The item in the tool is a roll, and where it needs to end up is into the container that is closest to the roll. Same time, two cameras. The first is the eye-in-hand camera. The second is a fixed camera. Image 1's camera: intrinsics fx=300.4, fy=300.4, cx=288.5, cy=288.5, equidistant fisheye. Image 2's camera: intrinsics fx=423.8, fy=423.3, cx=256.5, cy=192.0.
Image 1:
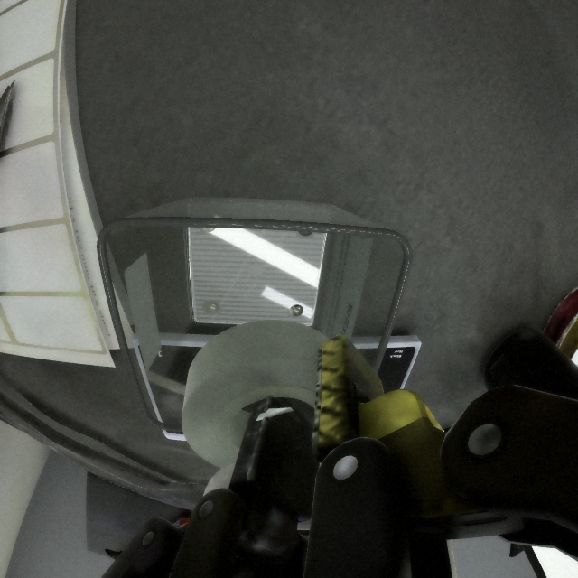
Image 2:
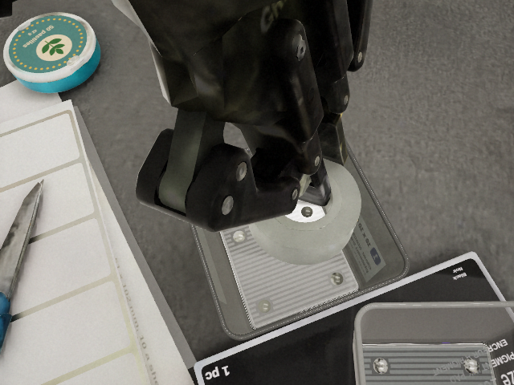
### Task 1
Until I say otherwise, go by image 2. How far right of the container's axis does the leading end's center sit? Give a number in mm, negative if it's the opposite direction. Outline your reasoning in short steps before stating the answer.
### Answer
Leading end at (300, 215), container at (286, 219)
Gap along the axis ≈ 9.3 mm
Pushed straight in, it lands at (299, 221)
Its miss has a component of 13.3 px right
Scale that way ≈ 1.9 px/mm
Offset = 13.3 / 1.9 = 7.0 mm
So: +7.0
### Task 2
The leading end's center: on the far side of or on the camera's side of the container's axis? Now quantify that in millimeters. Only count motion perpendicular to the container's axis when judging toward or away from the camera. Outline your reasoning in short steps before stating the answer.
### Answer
Image 2: leading end at (300, 215), container at (286, 219)
Image 1: leading end at (267, 387), container at (250, 360)
Let g be the gap along the axis, d the offset away from image 2's camera, and s the offset to the right in image 2
s ≈ 7.0 mm
In image 2 it looks 1.9 mm out along the axis: 0.35 g + 0.93 d - 0.04 s = 1.9
In image 1 it looks 9.1 mm out along the axis: 0.68 g - 0.68 d + 0.29 s = 9.1
Solving: g = 9.3 mm, d = -1.1 mm
So: Camera's side, 1.1 mm
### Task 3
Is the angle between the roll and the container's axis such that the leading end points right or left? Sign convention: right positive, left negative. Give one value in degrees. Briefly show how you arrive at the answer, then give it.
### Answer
Leading end at (300, 215)
10 mm back along its center line: (302, 205)
If it were straight, that would be at (301, 208)
The difference has a component of 0.9 px right
At about 2.06 px/mm, that's 0.9 / 2.06 = 0.4 mm
Its tail end leans asin(0.4 / 10) = 2° that way, so its leading end points left
So: -2
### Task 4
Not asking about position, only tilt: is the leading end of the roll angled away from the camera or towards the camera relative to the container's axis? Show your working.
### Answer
If it were straight, the roll would be seen about 21° from end-on
It's seen about 28° from end-on
Its tail end leans 28 - 21 = 7° away from the camera, so its leading end points towards the camera
So: Towards
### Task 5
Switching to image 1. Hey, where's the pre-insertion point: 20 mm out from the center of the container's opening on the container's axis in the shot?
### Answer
(249, 404)
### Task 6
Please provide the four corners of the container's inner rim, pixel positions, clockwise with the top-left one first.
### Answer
(97, 227), (412, 241), (351, 431), (151, 426)
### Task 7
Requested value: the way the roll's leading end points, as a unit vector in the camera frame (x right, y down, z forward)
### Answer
[-0.17, -0.40, 0.90]
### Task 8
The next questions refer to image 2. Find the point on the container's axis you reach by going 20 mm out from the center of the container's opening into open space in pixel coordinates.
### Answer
(286, 204)
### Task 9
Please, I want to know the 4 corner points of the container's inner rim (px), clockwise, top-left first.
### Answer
(177, 174), (332, 120), (412, 270), (230, 340)
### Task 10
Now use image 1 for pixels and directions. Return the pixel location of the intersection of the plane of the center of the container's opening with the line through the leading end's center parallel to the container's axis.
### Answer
(266, 368)
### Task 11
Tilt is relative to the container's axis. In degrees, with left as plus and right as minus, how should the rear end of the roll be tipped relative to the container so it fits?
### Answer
+5°
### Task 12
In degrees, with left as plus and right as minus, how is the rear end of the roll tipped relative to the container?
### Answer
-5°
